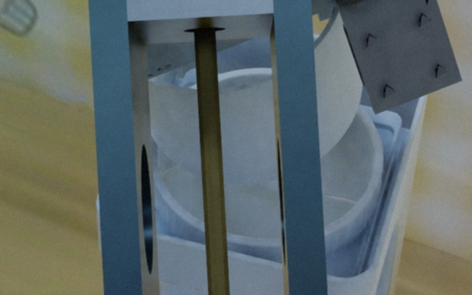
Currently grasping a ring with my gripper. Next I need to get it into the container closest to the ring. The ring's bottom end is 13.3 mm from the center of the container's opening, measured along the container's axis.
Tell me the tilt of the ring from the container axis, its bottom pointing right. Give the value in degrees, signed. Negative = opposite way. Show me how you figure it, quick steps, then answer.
Bottom at [251, 85]
20 mm back along its center line: [242, 56]
If it were straight, that would be at [252, 47]
The difference has a component of 9.9 px left
At about 2.78 px/mm, that's 9.9 / 2.78 = 3.6 mm
Its top leans asin(3.6 / 20) = 10° that way, so its bottom points right
So: 10
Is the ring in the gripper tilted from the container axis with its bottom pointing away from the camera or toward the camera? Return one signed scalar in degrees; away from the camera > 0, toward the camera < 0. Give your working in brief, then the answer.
Bottom at [251, 85]
20 mm back along its center line: [242, 56]
If it were straight, that would be at [252, 47]
The difference has a component of 8.1 px toward the camera
At about 1.98 px/mm, that's 8.1 / 1.98 = 4.1 mm
Its top leans asin(4.1 / 20) = 12° that way, so its bottom points away from the camera
So: 12
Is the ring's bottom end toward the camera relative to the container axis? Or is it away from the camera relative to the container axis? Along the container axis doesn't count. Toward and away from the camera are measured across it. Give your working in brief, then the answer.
Bottom at [251, 85], container at [269, 135]
Gap along the axis ≈ 13.3 mm
Pushed straight in, it lands at [250, 110]
Its miss has a component of 24.6 px away from the camera
Scale that way ≈ 1.98 px/mm
Offset = 24.6 / 1.98 = 12.4 mm
So: away
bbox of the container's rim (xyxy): [92, 9, 430, 284]
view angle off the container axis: 42 degrees
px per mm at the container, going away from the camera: 2.0
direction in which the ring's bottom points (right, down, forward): [0.17, 0.49, 0.86]
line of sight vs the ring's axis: 33 degrees
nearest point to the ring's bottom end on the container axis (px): [271, 111]
